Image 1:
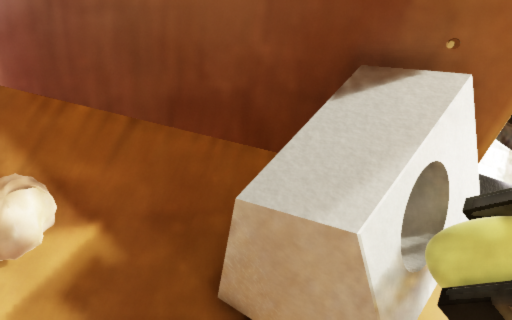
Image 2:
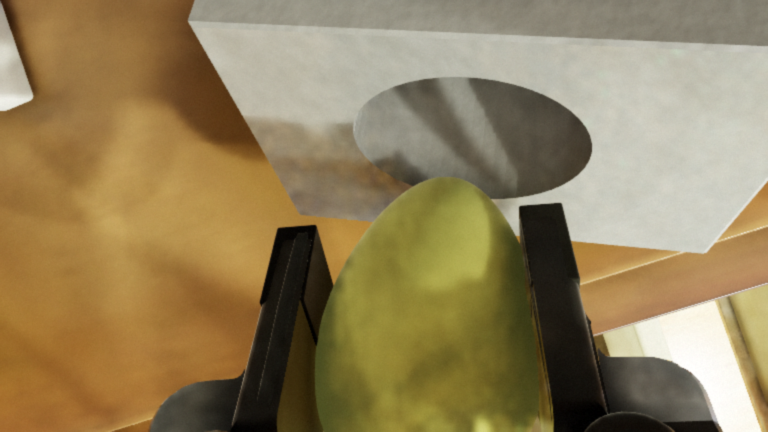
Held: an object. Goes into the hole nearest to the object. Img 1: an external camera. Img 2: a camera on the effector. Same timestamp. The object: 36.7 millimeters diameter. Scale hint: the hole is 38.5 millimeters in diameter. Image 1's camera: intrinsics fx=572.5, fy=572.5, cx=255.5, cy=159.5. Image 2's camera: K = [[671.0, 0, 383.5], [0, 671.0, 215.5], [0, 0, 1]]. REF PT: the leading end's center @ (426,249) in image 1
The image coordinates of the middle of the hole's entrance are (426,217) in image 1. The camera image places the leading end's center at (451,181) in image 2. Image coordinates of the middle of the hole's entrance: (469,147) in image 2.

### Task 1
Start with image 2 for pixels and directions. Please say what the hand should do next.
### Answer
Shift the object 2.3 mm right and 12.6 mm closer to the camera. Then guide it straight in.
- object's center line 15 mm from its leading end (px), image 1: (470,261)
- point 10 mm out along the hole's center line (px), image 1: (455,224)
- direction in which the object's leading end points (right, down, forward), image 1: [-0.77, -0.17, 0.61]
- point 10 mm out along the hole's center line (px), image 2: (462,202)
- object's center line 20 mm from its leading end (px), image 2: (438,286)
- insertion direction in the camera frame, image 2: [0.16, -0.91, 0.39]
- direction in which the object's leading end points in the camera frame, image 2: [0.15, -0.91, 0.39]
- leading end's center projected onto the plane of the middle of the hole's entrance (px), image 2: (451,180)
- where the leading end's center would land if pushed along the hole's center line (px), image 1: (426,249)
